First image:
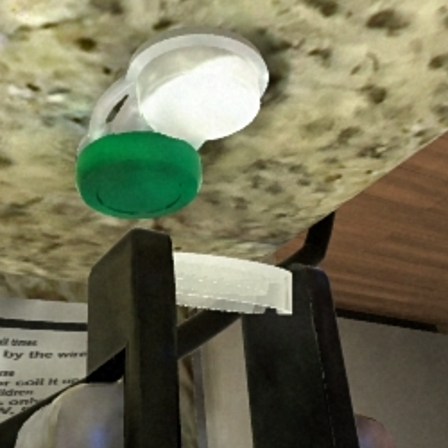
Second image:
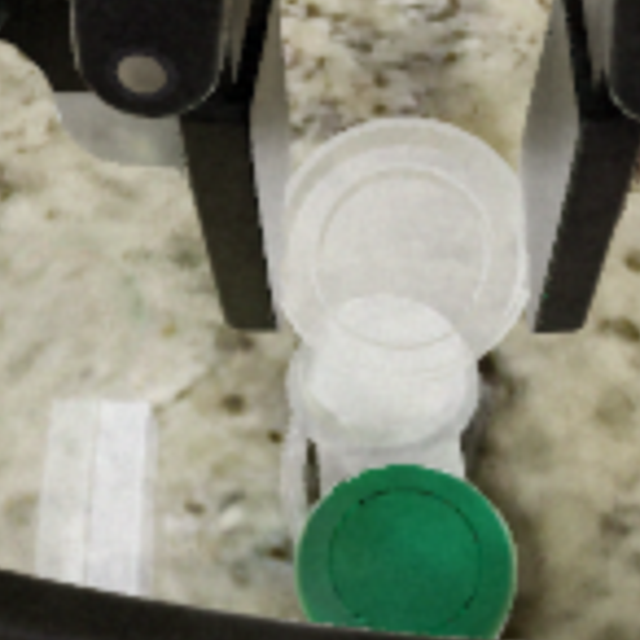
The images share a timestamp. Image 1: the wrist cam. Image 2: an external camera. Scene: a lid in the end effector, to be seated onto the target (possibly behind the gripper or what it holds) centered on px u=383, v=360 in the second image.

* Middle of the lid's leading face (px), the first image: (210, 265)
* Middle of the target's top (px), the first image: (199, 108)
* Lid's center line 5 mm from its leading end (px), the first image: (207, 291)
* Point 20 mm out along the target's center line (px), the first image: (207, 186)
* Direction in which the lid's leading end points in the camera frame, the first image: [0.13, -0.95, 0.29]
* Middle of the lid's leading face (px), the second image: (402, 259)
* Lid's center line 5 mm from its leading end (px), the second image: (403, 248)
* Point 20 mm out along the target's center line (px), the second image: (383, 290)
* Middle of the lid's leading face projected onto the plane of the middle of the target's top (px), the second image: (399, 388)
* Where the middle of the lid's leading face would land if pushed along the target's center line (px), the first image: (197, 124)
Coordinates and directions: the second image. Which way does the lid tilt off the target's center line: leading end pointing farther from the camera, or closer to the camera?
Farther
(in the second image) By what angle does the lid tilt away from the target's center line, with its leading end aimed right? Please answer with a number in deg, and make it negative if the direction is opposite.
0
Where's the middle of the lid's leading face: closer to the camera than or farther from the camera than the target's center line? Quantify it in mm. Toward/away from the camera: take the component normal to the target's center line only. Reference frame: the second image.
Closer, 5.0 mm
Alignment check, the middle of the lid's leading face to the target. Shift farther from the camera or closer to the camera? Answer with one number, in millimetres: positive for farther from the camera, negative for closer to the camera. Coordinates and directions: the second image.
+5.0
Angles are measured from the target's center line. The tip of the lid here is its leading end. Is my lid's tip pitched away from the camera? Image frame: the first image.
No.
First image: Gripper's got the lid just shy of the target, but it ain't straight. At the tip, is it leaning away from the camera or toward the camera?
Toward
